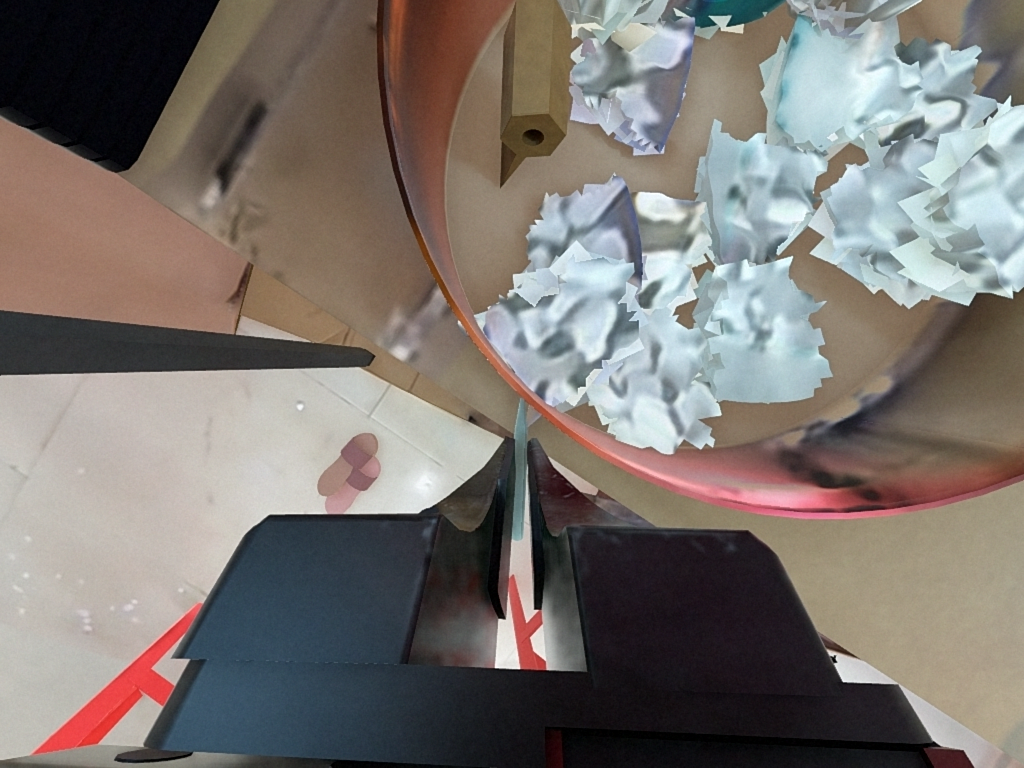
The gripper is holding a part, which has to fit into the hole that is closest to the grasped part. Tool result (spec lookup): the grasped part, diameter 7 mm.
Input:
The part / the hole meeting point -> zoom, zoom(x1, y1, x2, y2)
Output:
zoom(290, 10, 780, 500)
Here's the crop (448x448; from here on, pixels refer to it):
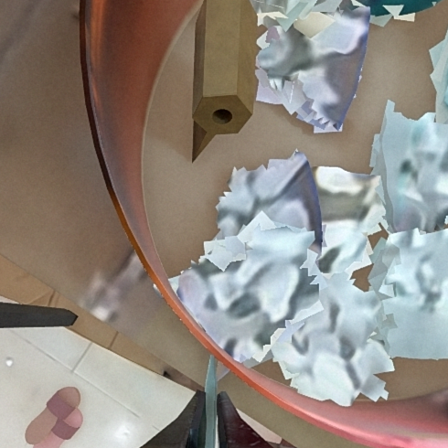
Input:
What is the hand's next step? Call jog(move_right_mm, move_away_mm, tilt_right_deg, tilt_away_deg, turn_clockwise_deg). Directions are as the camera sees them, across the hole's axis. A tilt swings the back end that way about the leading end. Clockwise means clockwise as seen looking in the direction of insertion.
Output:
jog(-0.3, -2.6, 0, -15, 0)
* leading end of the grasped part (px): (212, 354)
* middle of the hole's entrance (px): (222, 116)
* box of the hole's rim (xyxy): [211, 109, 232, 124]
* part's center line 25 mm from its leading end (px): (210, 399)
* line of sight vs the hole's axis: 55°
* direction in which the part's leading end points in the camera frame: [0.03, -0.95, -0.32]
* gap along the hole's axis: 109 mm
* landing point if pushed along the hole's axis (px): (222, 120)
